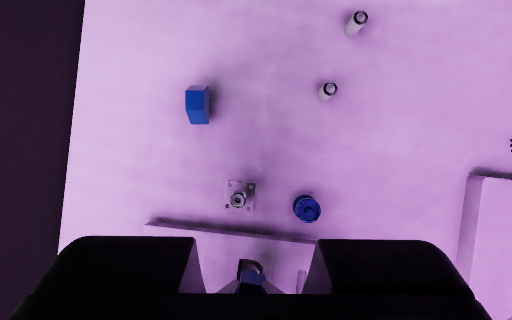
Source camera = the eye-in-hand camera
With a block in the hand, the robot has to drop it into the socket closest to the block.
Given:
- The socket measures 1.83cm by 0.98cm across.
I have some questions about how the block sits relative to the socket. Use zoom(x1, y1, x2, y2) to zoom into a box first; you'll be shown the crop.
zoom(200, 220, 300, 320)
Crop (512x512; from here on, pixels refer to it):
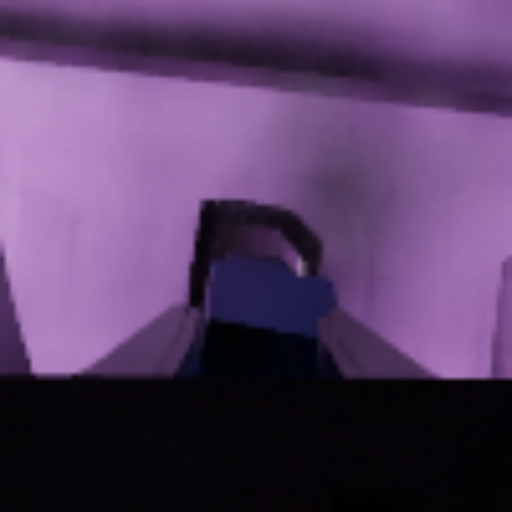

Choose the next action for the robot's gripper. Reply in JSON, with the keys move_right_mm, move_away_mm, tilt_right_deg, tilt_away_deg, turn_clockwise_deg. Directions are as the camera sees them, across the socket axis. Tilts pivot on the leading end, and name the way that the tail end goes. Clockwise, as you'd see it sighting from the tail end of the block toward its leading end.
{"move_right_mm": 0.0, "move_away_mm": 2.0, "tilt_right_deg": -1, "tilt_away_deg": 2, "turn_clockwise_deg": -4}

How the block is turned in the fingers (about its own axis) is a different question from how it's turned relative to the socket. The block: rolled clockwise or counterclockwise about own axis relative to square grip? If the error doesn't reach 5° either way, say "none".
clockwise

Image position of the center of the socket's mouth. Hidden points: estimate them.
(254, 309)

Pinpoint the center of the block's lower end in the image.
(253, 336)

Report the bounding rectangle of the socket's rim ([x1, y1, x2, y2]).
[202, 223, 303, 391]

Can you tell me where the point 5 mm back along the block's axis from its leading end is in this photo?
(253, 355)

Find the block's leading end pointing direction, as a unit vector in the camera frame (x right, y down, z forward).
[-0.02, 0.02, 1.00]

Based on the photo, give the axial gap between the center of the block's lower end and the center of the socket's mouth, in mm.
12.2 mm

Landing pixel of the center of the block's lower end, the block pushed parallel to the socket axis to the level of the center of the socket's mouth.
(254, 291)
